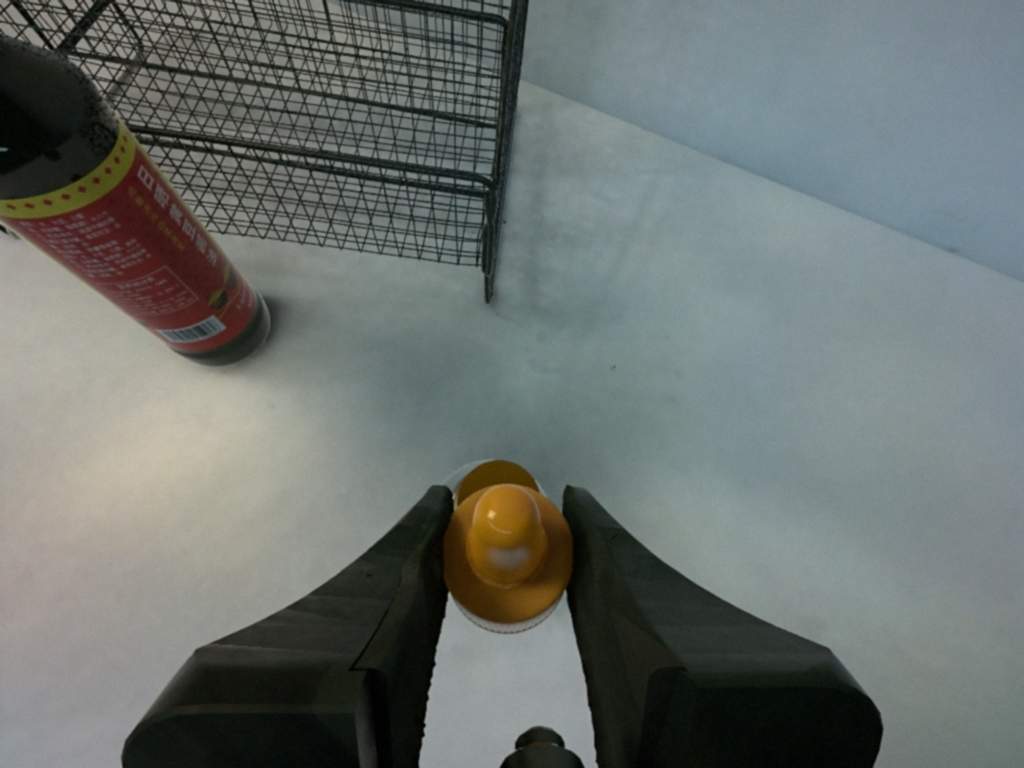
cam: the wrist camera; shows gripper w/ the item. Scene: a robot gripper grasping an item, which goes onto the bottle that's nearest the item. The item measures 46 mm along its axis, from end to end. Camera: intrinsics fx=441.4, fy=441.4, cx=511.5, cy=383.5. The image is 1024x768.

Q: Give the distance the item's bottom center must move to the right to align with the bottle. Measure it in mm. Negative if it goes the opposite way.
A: -1

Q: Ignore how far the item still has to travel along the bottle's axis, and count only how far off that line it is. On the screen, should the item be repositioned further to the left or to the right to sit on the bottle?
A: It should be repositioned further to the left.

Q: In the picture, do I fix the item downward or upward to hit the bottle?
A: Fix it upward in the picture.

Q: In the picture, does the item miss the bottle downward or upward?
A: It misses downward in the picture.

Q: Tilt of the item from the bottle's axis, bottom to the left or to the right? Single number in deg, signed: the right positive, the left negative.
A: 4.5

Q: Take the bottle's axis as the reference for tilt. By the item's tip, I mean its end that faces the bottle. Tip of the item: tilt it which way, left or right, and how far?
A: 4.5° to the left

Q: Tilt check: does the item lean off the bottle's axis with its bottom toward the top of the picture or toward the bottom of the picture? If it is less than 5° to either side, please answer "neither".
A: down

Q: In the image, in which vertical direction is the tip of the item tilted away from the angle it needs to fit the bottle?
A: Down

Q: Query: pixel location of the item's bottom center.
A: [507, 565]

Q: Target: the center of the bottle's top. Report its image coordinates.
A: [499, 501]

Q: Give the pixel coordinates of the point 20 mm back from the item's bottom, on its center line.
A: [507, 546]

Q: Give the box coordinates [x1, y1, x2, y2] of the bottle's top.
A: [457, 460, 540, 545]

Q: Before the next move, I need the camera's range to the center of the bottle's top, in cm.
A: 13.7 cm

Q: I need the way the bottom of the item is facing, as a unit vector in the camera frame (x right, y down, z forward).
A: [-0.01, 0.55, 0.83]

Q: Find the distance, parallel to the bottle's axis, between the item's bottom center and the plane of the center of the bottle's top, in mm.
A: Can't tell exactly from nearly end-on: roughly 5 to 19 mm. A side view would help.

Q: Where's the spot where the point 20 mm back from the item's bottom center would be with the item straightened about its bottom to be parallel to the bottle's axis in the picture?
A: [514, 565]

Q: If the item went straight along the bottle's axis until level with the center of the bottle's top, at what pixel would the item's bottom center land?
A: [503, 565]
